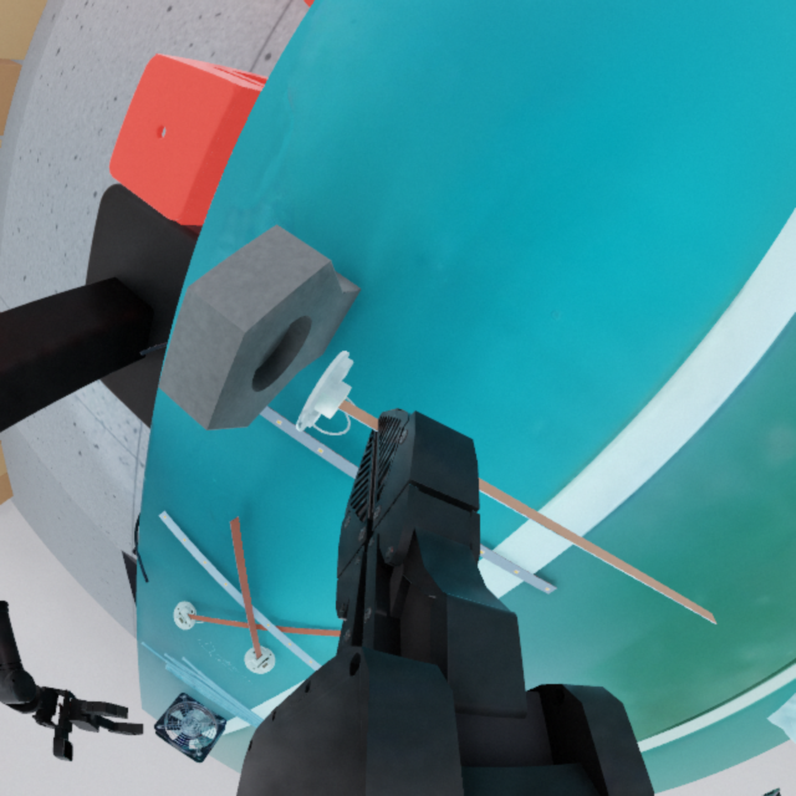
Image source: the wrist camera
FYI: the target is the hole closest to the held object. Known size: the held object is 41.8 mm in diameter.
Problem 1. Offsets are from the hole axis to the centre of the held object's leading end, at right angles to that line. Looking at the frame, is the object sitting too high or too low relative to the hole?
Too low
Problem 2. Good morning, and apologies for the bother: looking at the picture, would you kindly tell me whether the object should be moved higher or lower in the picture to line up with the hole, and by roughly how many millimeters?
Higher, by 2.4 mm
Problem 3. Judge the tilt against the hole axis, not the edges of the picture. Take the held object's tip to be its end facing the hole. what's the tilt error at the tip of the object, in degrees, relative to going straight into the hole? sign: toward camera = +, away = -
+2°
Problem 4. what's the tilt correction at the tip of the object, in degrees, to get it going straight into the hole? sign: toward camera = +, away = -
-2°
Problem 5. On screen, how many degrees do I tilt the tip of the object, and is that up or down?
5°, up
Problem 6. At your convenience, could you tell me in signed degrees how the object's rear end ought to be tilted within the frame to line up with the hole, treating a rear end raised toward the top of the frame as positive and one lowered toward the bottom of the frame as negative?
-5°
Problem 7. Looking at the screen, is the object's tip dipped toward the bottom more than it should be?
Yes
